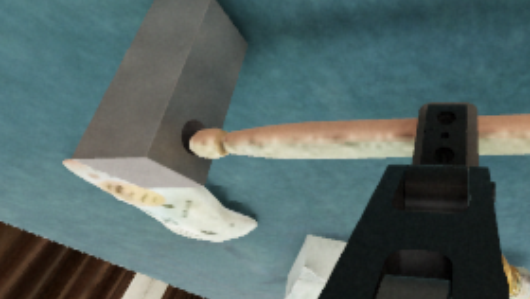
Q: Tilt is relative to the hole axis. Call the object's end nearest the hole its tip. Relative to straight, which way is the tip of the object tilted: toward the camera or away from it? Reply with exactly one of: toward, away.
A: away

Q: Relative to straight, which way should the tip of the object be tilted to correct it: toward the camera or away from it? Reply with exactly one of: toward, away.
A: toward

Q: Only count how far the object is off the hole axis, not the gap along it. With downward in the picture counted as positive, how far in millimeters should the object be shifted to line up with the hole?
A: -3.0 mm

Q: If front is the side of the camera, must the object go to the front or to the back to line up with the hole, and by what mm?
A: To the back, 4.9 mm.

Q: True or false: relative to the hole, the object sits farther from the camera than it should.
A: False
